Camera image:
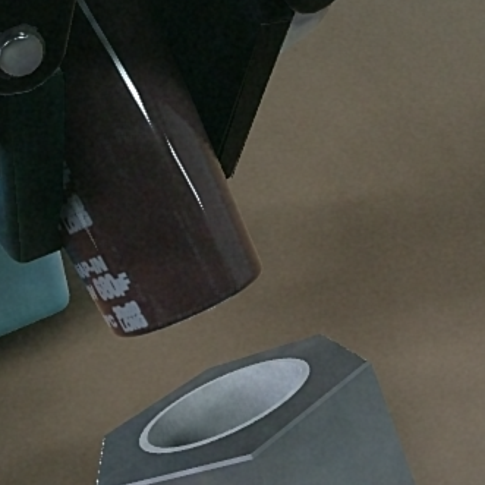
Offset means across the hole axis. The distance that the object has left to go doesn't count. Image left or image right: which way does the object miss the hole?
Image right

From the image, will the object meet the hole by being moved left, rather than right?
Yes

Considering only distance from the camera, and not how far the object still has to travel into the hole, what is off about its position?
It is too far from the camera

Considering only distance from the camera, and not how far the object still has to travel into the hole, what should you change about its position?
Move it closer to the camera

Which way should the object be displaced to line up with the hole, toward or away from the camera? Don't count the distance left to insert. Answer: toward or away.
toward
